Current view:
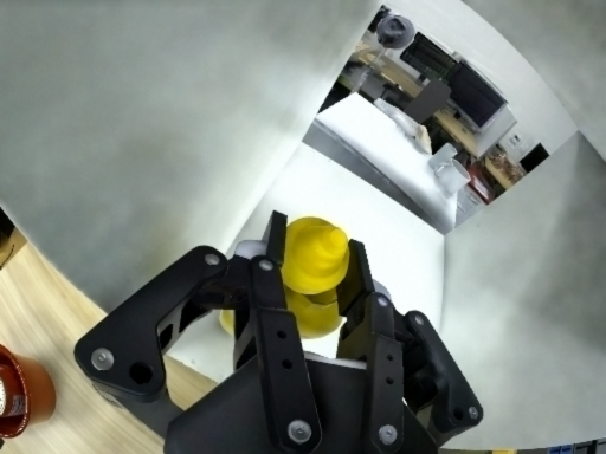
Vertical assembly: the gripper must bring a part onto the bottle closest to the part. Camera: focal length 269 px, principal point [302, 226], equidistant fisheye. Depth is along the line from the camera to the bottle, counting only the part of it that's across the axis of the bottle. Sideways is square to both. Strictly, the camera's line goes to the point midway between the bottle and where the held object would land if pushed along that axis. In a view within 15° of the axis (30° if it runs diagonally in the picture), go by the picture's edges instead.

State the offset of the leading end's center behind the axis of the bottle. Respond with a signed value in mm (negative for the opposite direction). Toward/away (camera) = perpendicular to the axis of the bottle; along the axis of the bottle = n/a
-5.7

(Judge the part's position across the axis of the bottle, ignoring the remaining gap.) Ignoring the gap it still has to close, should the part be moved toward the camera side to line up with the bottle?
No

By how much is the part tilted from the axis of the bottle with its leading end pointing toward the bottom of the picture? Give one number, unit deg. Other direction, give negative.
-6

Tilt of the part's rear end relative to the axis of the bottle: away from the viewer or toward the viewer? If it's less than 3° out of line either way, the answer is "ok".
Toward

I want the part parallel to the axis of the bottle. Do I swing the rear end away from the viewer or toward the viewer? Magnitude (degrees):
Away, 9°

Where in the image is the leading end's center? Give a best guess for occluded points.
[308, 258]

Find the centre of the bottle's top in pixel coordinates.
[321, 278]

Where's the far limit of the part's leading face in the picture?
[332, 238]

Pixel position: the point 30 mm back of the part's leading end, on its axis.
[333, 241]

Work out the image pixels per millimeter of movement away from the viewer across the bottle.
1.5

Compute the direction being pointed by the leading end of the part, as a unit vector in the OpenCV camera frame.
[-0.34, 0.34, 0.88]

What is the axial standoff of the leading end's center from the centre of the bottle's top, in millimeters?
11.8 mm

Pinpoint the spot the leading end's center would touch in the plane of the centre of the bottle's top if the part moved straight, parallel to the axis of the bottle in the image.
[299, 266]
